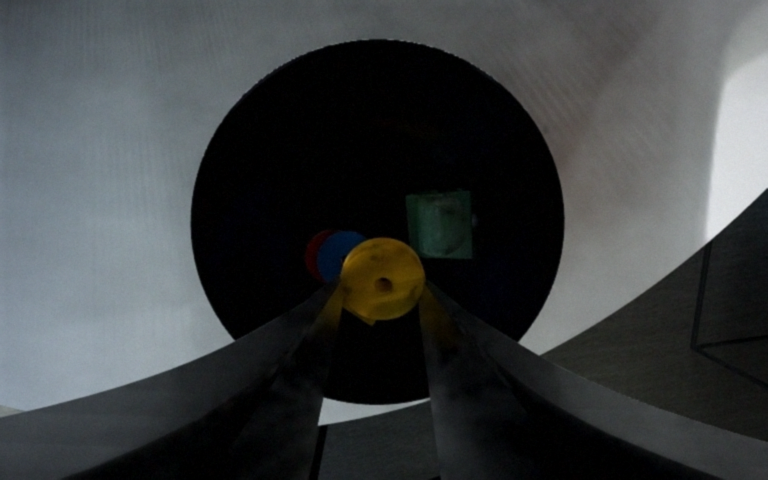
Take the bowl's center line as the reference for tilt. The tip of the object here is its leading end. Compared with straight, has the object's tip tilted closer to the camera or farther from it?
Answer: Closer to the camera.

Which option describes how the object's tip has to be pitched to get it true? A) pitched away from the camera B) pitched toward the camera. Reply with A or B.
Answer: A

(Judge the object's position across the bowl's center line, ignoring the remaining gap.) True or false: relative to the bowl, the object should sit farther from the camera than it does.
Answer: False

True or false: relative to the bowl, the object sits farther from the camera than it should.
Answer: True

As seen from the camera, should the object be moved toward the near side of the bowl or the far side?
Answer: near
